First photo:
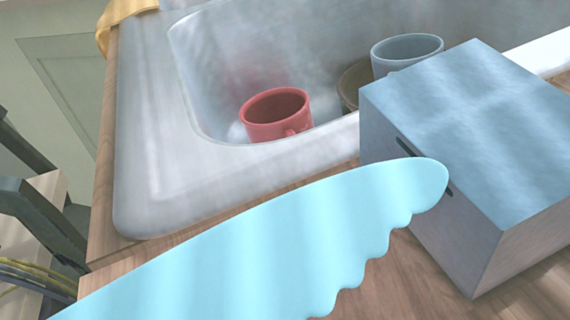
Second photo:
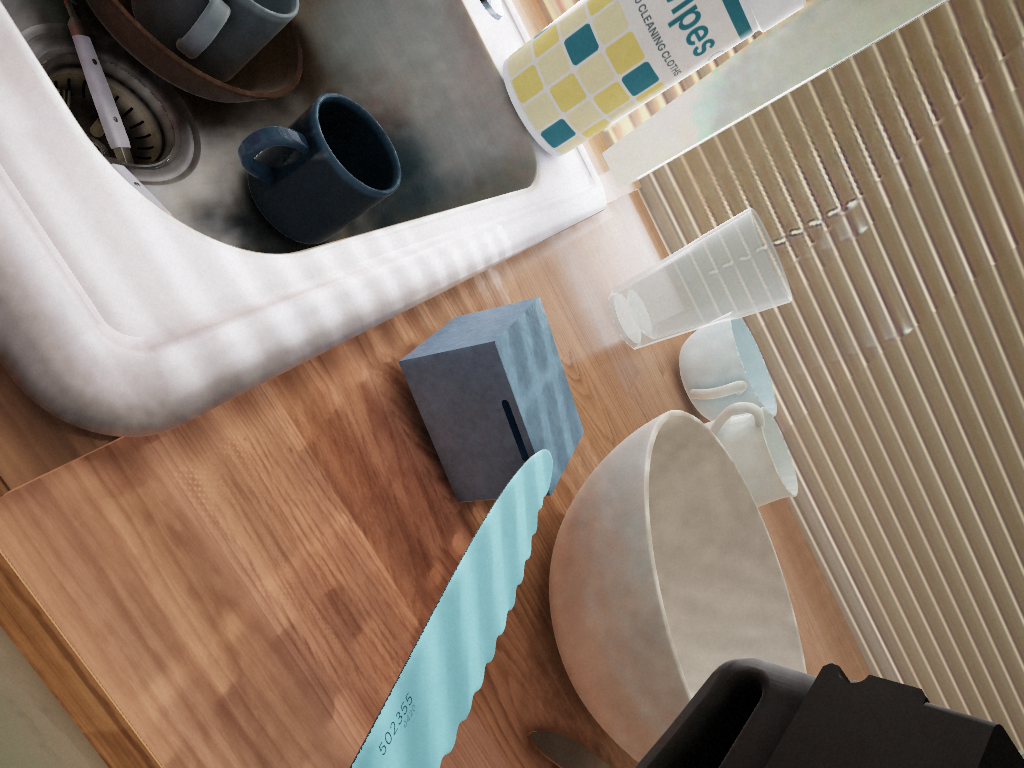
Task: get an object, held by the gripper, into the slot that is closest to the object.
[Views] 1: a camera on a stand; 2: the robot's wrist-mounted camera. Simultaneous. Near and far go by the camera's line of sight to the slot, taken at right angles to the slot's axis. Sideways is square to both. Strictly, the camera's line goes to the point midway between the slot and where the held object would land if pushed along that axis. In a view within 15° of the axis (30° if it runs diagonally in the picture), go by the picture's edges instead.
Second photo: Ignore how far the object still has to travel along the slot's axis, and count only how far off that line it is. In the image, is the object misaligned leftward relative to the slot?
No

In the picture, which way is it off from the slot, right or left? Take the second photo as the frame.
right

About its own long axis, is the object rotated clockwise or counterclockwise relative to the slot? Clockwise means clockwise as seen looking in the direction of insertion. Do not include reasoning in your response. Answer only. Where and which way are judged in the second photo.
Clockwise

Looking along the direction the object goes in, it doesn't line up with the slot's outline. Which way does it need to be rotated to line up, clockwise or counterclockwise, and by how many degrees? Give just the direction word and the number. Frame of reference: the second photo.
counterclockwise 6

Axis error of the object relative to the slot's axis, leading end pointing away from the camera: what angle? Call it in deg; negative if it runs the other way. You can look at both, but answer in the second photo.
-1

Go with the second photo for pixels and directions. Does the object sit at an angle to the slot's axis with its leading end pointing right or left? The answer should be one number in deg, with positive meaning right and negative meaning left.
-1

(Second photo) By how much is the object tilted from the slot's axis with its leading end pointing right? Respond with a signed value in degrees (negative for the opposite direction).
-1
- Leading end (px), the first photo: [444, 166]
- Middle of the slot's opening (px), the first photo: [422, 164]
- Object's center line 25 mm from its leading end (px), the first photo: [372, 203]
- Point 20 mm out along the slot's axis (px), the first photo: [371, 189]
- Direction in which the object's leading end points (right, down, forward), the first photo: [0.89, -0.42, 0.20]
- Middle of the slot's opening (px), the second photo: [515, 431]
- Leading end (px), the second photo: [550, 456]
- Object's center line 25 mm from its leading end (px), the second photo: [531, 491]
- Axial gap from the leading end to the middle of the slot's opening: 3 mm
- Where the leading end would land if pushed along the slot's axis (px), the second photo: [553, 452]
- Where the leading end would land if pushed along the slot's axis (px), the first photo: [453, 161]

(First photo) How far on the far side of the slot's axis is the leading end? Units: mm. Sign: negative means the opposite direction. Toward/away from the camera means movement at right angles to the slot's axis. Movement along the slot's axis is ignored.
-18

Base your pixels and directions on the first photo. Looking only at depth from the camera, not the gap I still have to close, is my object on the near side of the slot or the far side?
It's on the near side.
